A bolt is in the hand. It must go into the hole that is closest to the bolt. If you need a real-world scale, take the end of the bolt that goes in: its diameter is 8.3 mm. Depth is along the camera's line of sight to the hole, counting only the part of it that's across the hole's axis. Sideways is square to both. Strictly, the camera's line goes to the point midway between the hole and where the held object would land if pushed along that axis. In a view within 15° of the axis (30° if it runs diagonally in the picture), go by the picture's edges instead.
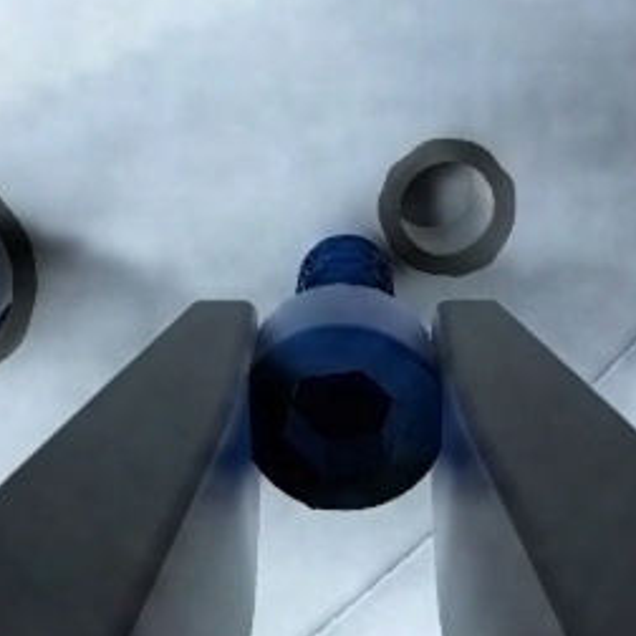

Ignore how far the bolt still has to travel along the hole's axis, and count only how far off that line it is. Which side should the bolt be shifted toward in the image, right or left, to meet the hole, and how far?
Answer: Right, 10.9 mm
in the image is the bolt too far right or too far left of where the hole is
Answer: too far left
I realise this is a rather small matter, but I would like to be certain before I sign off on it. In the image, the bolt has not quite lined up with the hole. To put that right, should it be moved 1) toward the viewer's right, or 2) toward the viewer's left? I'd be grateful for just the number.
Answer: 1
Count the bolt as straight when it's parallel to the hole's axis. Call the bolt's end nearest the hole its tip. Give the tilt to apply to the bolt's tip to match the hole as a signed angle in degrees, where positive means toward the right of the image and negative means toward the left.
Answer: -4°
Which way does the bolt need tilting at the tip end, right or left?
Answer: Left
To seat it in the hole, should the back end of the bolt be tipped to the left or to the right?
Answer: right
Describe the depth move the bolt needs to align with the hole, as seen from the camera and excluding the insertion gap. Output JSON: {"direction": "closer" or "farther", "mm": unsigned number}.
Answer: {"direction": "closer", "mm": 1.2}
